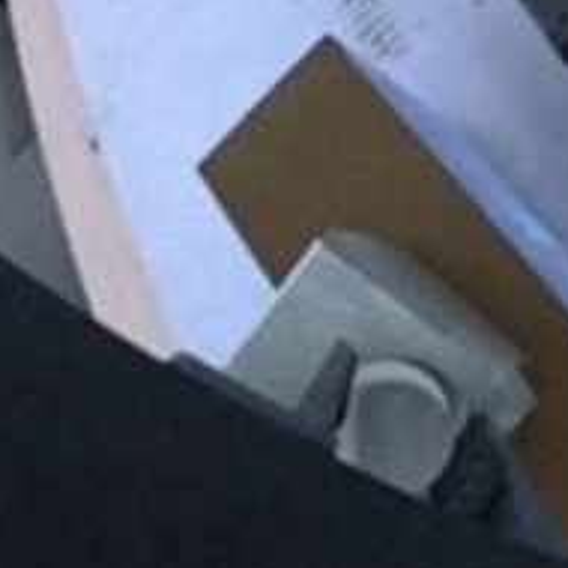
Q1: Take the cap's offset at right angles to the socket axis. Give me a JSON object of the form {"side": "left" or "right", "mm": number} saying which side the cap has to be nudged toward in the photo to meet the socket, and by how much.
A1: {"side": "right", "mm": 4}
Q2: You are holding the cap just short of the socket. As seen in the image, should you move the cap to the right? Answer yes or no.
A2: Yes
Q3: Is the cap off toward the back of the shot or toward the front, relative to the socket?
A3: Toward the front
